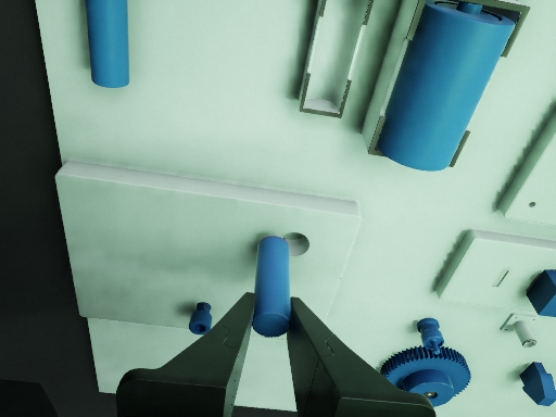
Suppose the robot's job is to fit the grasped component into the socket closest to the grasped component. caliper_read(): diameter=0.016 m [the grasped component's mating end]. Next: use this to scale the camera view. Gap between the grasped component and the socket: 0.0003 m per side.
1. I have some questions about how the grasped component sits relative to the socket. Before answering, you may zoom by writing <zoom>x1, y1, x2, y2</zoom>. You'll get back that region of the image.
<zoom>190, 190, 370, 370</zoom>
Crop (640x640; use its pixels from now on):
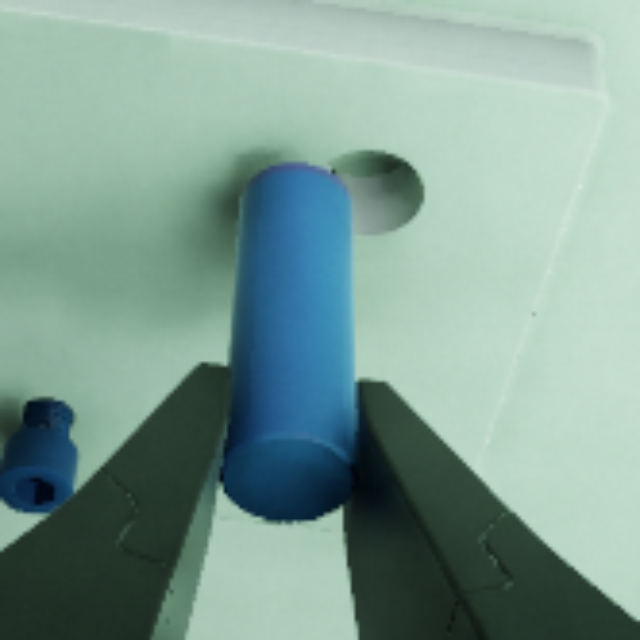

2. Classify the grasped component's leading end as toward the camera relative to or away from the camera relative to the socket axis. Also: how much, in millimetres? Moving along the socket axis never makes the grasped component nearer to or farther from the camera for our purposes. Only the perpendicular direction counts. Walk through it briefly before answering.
Leading end at [296, 203], socket at [366, 194]
Gap along the axis ≈ 7.4 mm
Pushed straight in, it lands at [297, 170]
Its miss has a component of 24.6 px toward the camera
Scale that way ≈ 5.12 px/mm
Offset = 24.6 / 5.12 = 4.8 mm
Answer: Toward, 4.8 mm

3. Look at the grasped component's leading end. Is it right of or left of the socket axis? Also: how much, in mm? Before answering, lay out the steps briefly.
Leading end at [296, 203], socket at [366, 194]
Gap along the axis ≈ 7.4 mm
Pushed straight in, it lands at [297, 170]
Its miss has a component of 69.7 px left
Scale that way ≈ 6.78 px/mm
Offset = 69.7 / 6.78 = 10.3 mm
Answer: Left, 10.3 mm
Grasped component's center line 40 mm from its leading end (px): [290, 420]
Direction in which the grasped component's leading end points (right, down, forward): [0.01, -0.58, 0.82]
